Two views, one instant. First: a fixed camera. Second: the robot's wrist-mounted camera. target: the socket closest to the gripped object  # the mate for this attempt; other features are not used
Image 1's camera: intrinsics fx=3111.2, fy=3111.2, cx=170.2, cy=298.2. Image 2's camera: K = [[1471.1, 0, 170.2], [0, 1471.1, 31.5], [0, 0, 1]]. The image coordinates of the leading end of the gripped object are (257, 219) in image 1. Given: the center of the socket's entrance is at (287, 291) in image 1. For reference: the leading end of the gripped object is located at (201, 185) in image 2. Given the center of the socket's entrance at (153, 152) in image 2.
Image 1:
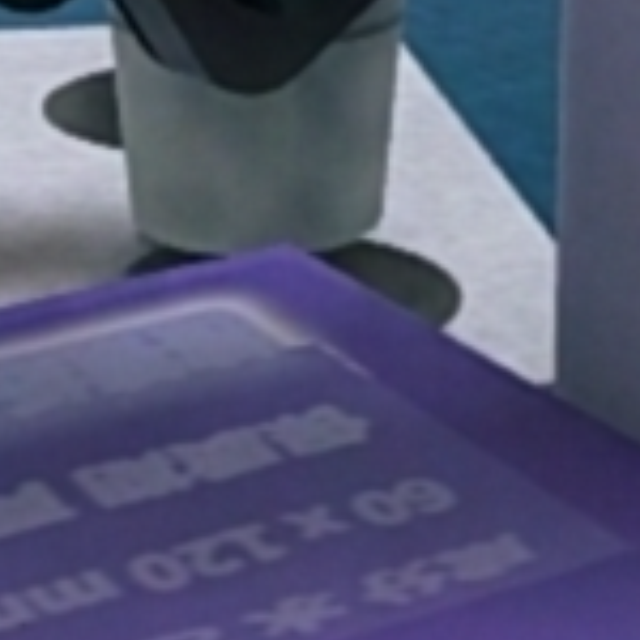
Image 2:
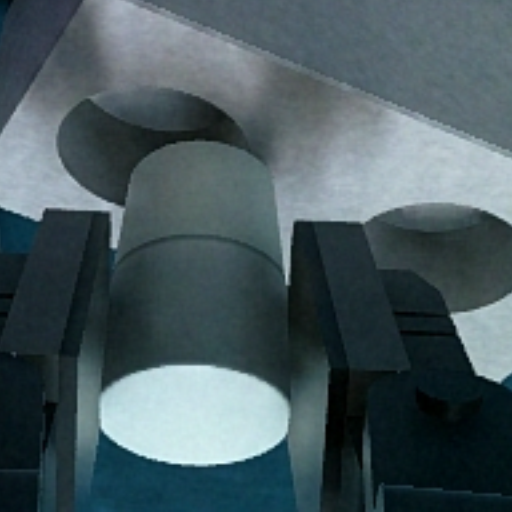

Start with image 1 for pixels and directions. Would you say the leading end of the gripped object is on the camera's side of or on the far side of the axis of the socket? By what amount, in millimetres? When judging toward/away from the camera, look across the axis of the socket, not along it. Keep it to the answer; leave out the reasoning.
far side, 5.9 mm

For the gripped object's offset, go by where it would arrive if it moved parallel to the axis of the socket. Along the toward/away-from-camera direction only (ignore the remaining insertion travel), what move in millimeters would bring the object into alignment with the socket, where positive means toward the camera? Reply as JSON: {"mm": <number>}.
{"mm": 5.9}

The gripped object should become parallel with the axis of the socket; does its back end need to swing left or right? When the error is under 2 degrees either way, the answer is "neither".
neither

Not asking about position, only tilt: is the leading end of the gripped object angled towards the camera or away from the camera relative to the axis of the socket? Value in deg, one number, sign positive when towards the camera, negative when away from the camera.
3
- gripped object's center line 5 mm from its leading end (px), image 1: (256, 147)
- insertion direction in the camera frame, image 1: [-0.01, 0.93, 0.37]
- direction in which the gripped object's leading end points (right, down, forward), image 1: [0.02, 0.95, 0.32]
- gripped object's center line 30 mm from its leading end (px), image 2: (193, 418)
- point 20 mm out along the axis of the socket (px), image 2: (133, 295)
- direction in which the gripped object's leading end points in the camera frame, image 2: [0.04, -0.72, 0.69]
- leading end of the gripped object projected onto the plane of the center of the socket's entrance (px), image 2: (203, 166)
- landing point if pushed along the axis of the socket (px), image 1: (256, 258)
